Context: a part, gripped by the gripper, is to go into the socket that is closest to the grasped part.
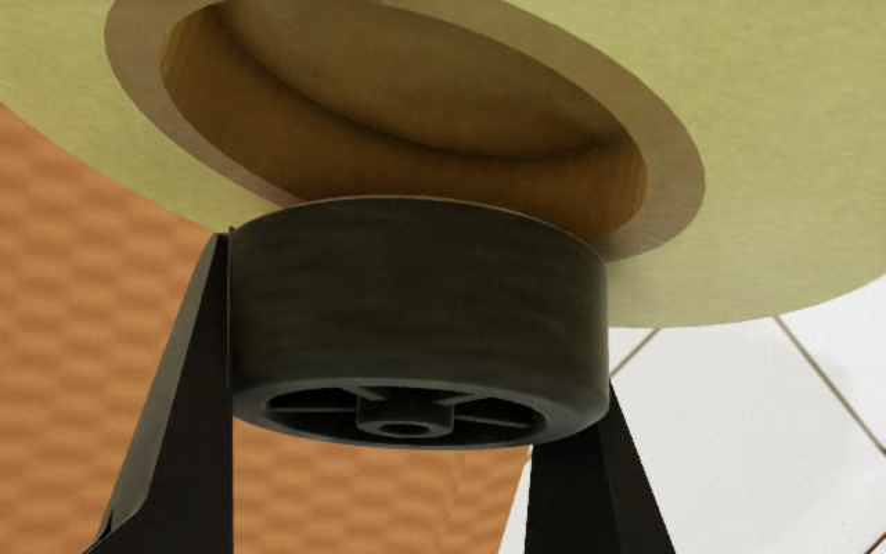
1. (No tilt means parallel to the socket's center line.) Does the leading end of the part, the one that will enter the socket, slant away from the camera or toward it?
away
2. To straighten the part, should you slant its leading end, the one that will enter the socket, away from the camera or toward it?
toward
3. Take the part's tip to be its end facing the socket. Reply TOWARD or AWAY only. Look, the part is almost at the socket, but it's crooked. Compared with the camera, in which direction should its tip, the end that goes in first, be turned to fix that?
TOWARD
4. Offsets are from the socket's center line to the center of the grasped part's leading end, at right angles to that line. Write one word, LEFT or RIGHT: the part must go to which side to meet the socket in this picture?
LEFT
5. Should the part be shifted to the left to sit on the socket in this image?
Yes
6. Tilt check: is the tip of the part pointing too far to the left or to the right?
left
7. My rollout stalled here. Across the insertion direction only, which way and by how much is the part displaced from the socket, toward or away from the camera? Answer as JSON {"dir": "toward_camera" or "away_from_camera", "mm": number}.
{"dir": "away_from_camera", "mm": 17.7}
